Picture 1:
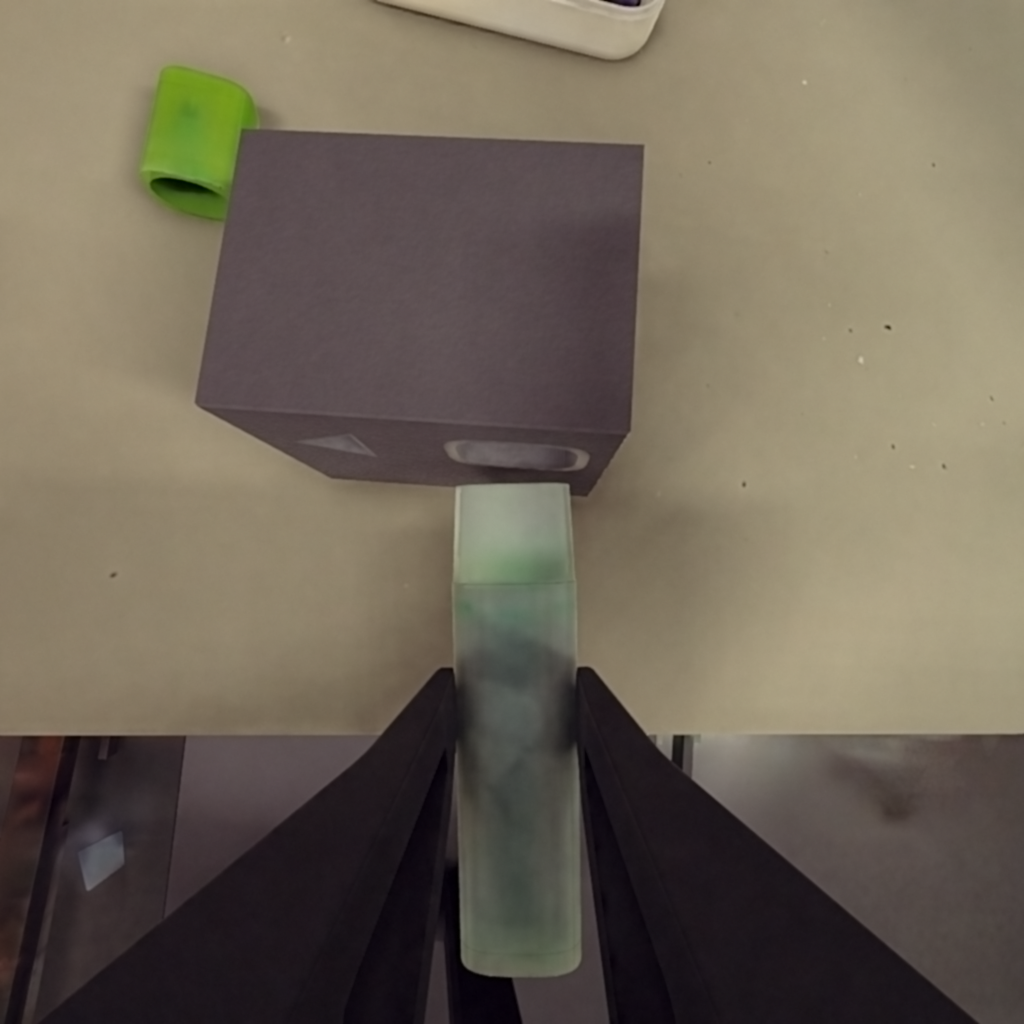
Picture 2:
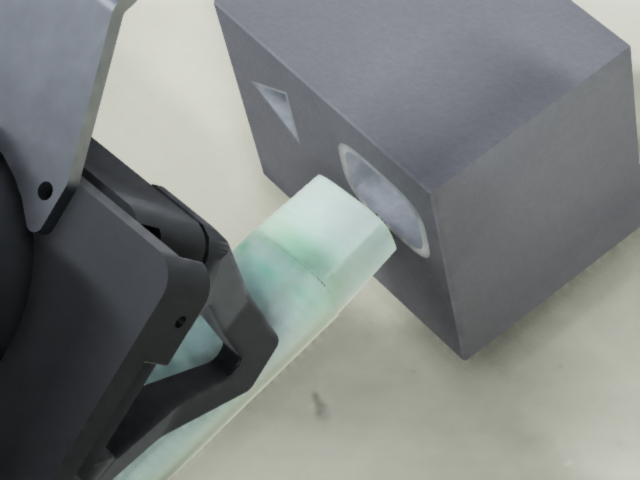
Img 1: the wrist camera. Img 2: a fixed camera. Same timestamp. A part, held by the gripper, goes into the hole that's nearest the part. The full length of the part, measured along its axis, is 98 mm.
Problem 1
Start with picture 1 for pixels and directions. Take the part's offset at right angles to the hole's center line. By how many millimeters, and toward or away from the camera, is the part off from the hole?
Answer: 2 mm toward the camera.

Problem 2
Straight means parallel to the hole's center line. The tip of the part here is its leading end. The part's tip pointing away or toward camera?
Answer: toward

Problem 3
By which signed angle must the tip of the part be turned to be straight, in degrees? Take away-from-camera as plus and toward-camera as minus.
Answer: +6°

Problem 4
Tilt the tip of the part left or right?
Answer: Right
